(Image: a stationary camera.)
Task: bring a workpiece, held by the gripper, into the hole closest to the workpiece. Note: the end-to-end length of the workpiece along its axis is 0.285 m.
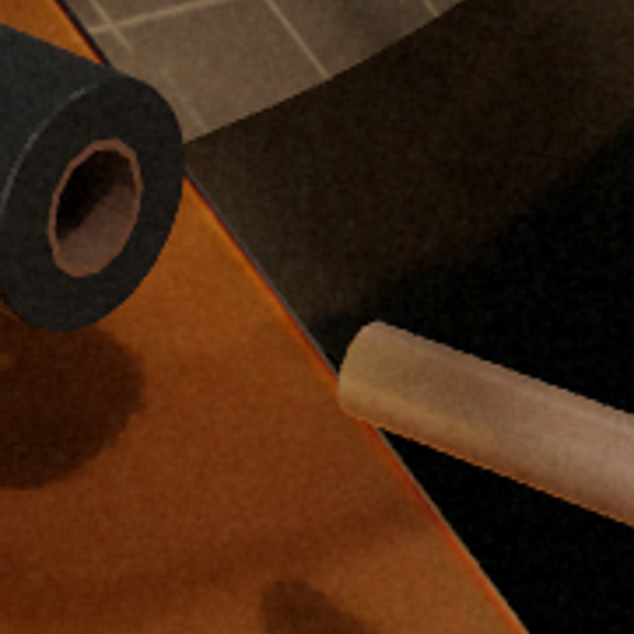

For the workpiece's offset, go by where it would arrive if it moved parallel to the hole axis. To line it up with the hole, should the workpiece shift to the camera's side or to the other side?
the camera's side

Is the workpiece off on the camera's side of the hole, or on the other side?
the other side
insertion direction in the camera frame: [-0.77, -0.36, 0.52]

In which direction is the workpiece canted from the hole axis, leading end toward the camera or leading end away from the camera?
toward

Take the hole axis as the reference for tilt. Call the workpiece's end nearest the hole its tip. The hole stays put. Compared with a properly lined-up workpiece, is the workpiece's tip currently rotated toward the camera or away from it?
The tip is rotated 6.5° toward the camera.
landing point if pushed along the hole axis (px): (111, 250)
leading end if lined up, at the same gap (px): (346, 322)
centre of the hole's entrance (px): (95, 208)

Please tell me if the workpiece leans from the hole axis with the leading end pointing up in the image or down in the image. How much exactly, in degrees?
down, 4.7°

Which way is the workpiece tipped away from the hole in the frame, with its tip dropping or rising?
dropping
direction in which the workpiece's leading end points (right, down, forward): [-0.85, -0.30, 0.42]
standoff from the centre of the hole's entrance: 30.9 mm
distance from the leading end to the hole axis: 6.0 mm
